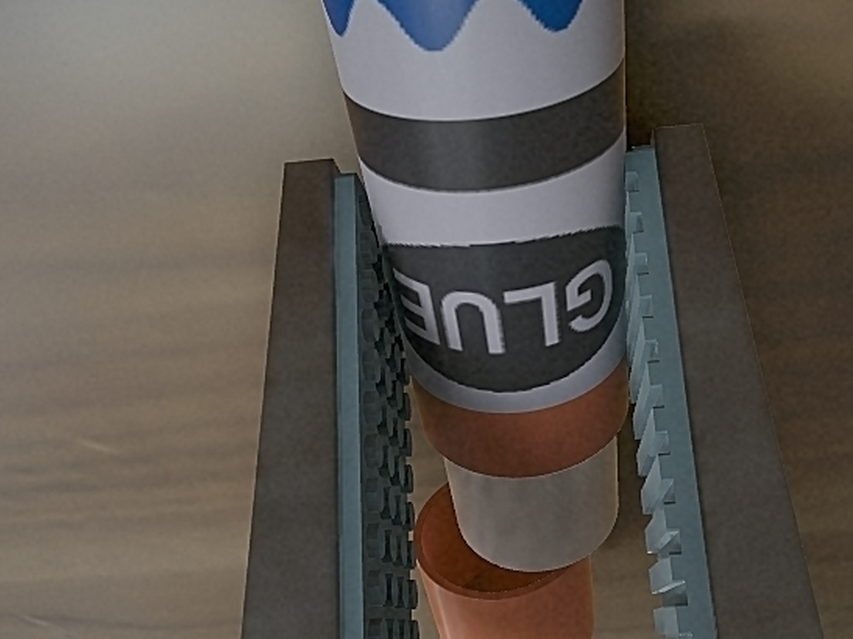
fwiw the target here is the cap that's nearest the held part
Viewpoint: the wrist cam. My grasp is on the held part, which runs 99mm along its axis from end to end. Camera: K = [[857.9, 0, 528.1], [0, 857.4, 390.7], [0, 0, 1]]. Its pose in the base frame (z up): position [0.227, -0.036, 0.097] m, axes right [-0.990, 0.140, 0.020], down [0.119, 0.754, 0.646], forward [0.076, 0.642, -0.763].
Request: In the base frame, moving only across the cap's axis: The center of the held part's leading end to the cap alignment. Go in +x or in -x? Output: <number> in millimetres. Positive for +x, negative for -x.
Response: 6.1
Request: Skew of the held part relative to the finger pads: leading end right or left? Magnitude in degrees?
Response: 0°
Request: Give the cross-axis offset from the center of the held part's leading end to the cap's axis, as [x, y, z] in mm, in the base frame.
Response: [6.1, -0.2, -1.8]
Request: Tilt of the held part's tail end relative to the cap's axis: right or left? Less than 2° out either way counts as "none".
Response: none
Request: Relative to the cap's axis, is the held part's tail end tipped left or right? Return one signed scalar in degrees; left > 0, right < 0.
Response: -1
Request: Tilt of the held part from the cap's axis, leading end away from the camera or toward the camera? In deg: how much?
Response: away, 2°
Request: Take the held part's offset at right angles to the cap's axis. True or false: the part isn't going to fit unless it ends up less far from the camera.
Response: False
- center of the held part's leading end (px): x=537, y=505
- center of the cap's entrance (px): x=499, y=526
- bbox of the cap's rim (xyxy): [422, 469, 577, 591]
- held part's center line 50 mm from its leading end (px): x=498, y=187
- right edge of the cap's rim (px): x=578, y=513
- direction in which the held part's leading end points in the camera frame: [0.09, 0.74, 0.66]
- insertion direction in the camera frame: [0.10, 0.76, 0.64]
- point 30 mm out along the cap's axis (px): x=470, y=369
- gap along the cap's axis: 5.8 mm
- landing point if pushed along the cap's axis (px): x=541, y=532
